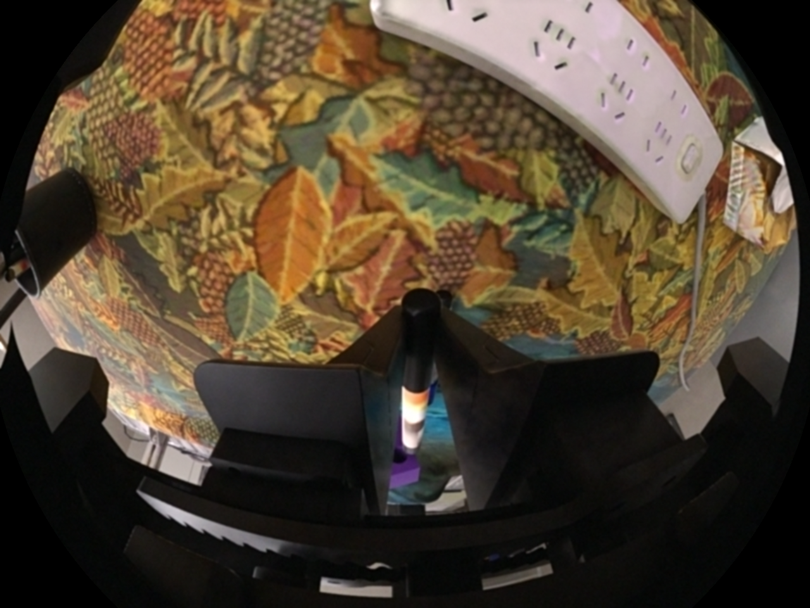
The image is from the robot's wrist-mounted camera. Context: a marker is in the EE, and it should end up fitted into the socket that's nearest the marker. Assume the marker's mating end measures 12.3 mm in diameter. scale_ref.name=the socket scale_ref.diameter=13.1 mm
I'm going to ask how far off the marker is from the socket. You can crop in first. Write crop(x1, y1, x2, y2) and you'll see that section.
crop(360, 400, 460, 500)
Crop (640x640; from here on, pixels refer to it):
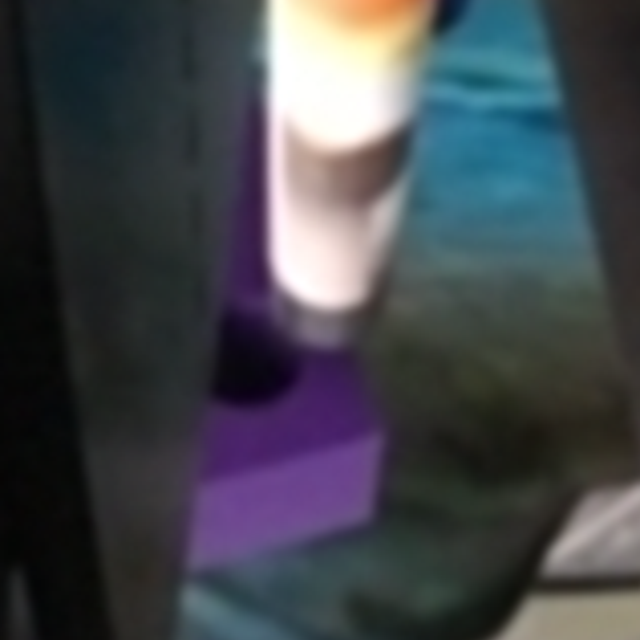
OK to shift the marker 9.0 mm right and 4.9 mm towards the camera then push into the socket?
Not yet. That move goes the wrong way. Shift the marker 9.0 mm left and 4.9 mm towards the camera. Then slide it straight in.
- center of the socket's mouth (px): [245, 350]
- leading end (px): [329, 302]
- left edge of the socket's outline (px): [183, 349]
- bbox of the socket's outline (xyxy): [184, 295, 306, 406]
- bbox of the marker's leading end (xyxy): [275, 254, 383, 351]
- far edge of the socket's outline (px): [246, 294]
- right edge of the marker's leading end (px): [383, 301]
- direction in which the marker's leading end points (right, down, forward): [-0.01, 0.75, 0.66]
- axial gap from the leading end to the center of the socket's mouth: 1.9 mm
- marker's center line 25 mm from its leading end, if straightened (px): [333, 210]
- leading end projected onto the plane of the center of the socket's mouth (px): [329, 308]
